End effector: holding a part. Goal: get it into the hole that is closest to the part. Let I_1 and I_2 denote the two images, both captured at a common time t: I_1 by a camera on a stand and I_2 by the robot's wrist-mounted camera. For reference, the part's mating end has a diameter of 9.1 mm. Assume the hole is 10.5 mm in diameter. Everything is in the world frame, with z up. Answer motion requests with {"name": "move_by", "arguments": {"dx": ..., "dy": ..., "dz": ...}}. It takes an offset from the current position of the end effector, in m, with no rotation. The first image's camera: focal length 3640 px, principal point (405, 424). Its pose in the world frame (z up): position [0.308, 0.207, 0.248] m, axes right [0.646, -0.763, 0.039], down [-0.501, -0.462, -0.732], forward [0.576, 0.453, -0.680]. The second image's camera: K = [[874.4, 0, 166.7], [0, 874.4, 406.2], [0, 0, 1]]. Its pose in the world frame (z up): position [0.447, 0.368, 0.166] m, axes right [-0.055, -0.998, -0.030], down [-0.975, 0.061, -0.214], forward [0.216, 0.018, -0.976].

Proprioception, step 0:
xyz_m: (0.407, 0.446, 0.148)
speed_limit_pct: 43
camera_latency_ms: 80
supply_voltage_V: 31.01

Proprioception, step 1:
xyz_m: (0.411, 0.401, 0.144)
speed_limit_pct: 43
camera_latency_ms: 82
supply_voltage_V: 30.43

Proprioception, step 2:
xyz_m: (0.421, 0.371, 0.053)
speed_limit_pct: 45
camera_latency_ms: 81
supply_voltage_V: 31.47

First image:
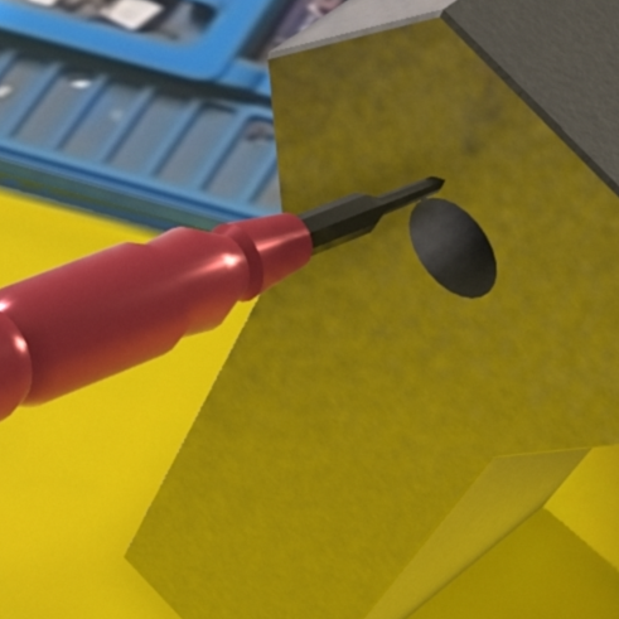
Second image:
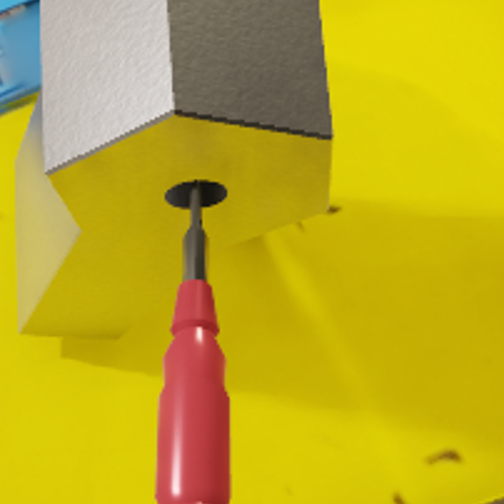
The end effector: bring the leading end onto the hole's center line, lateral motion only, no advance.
{"name": "move_by", "arguments": {"dx": 0.000, "dy": 0.000, "dz": -0.009}}
